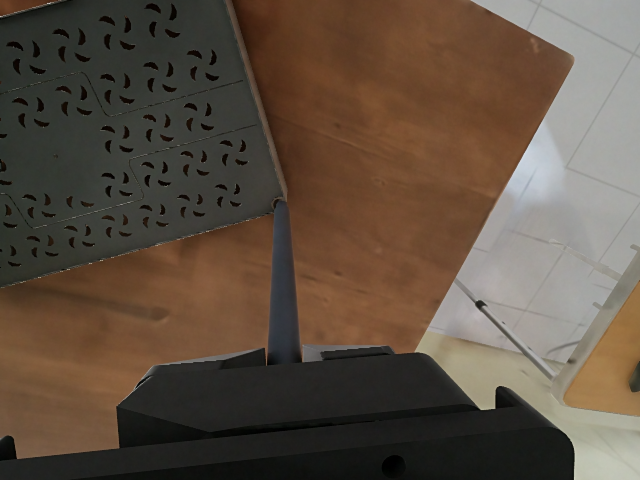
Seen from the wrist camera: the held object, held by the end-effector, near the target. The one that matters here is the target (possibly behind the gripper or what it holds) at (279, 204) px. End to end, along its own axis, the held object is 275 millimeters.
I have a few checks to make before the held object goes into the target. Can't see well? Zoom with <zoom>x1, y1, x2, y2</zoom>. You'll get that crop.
<zoom>230, 160, 330, 260</zoom>
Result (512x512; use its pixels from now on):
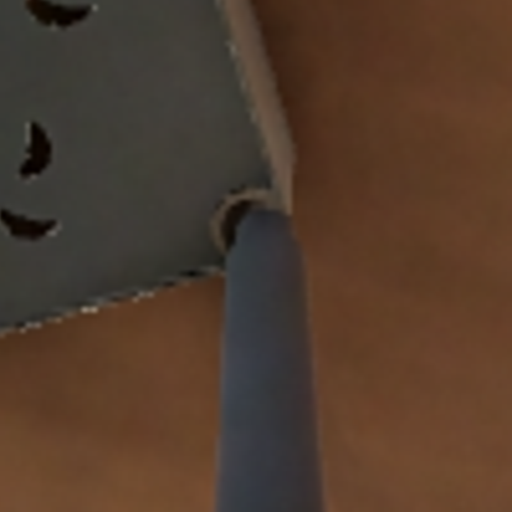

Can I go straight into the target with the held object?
Not yet. Move the held object 2.9 mm left and 1.5 mm closer to the camera. Then slide it straight in.

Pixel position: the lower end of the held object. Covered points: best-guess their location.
(266, 237)

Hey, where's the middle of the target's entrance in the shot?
(252, 229)

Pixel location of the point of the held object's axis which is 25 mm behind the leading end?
(267, 277)

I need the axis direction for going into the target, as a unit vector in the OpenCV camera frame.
[-0.11, -0.39, 0.91]

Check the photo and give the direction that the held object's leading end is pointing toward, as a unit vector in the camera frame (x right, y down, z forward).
[-0.11, -0.40, 0.91]

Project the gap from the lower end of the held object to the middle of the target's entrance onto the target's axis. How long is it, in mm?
Hard to tell at this size: probably 0 to 8 mm. A closer look would help.

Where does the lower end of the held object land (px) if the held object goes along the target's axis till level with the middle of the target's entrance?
(266, 236)
